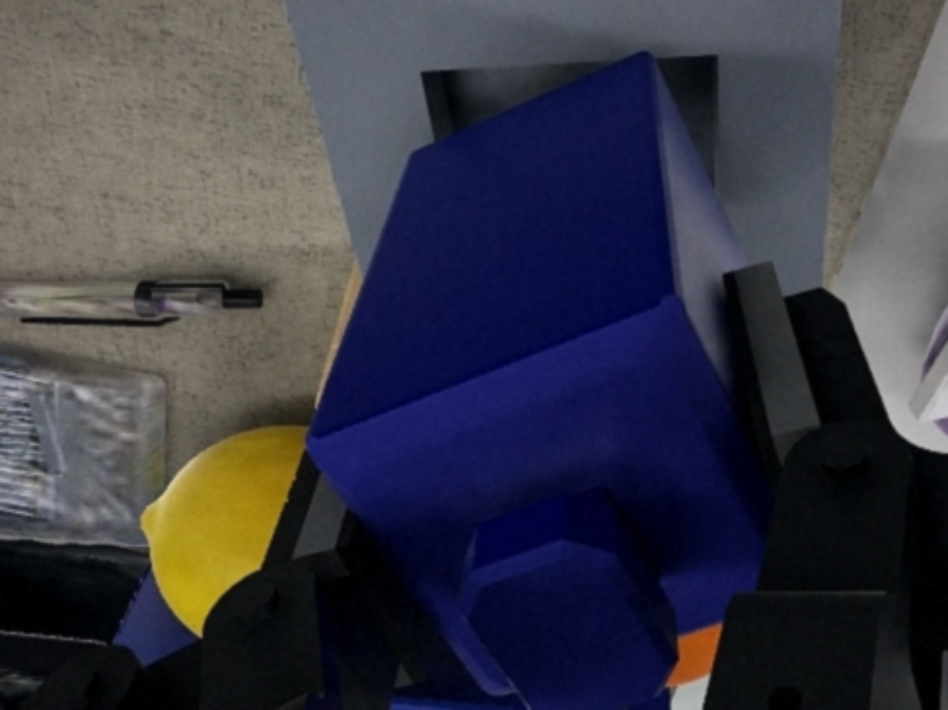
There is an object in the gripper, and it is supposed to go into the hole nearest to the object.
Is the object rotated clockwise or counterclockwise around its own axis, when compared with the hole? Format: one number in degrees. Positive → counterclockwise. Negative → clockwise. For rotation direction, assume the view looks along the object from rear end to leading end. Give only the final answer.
21

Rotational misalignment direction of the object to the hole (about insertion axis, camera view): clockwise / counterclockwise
counterclockwise

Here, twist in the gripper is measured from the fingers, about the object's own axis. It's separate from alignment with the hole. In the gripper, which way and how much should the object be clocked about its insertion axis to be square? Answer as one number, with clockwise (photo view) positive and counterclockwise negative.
7°

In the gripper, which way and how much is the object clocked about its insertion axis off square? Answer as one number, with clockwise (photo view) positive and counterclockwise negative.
-7°

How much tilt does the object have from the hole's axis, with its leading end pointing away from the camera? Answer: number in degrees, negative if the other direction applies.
12

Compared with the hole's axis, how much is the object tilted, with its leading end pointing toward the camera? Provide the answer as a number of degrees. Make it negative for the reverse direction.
-12

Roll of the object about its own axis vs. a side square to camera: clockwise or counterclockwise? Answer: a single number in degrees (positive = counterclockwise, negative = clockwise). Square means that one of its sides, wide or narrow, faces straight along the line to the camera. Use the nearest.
27
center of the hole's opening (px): (580, 182)
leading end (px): (582, 209)
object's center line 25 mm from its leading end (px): (580, 283)
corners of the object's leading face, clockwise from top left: (406, 152), (648, 45), (749, 264), (525, 352)
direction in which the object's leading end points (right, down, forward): [0.00, -0.47, 0.88]
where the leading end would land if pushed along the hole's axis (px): (584, 181)
